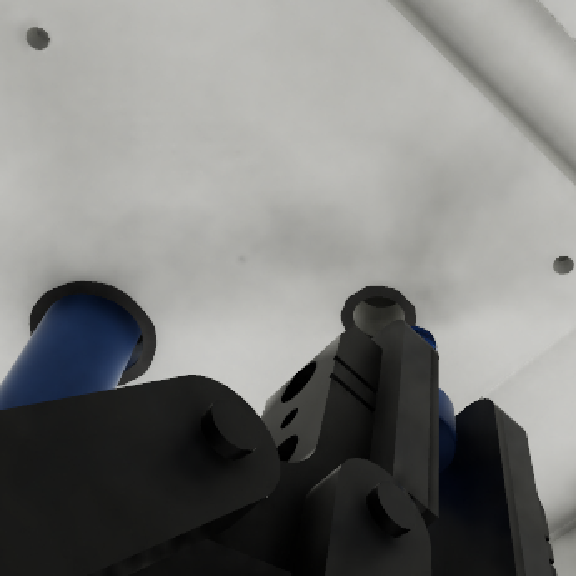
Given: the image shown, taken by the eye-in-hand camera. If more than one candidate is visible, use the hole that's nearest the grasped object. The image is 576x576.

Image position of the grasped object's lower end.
x=412, y=345
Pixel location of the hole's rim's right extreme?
x=404, y=319
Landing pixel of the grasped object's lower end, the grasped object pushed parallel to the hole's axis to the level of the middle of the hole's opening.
x=412, y=321
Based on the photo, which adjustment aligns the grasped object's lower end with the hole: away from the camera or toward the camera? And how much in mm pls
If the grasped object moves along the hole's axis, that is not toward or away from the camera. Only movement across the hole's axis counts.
0 mm
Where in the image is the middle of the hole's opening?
x=378, y=318
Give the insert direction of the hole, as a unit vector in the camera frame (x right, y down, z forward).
[0.02, -0.47, 0.88]
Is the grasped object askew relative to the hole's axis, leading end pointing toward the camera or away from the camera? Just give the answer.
away
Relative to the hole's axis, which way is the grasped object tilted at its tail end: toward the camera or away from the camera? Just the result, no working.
toward
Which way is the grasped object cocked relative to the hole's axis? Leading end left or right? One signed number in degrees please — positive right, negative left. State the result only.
0
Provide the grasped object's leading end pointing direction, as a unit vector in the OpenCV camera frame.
[0.02, -0.37, 0.93]
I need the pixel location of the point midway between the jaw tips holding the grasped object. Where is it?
x=408, y=440
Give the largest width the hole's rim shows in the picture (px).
52 px
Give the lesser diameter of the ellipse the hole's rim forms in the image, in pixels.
43 px
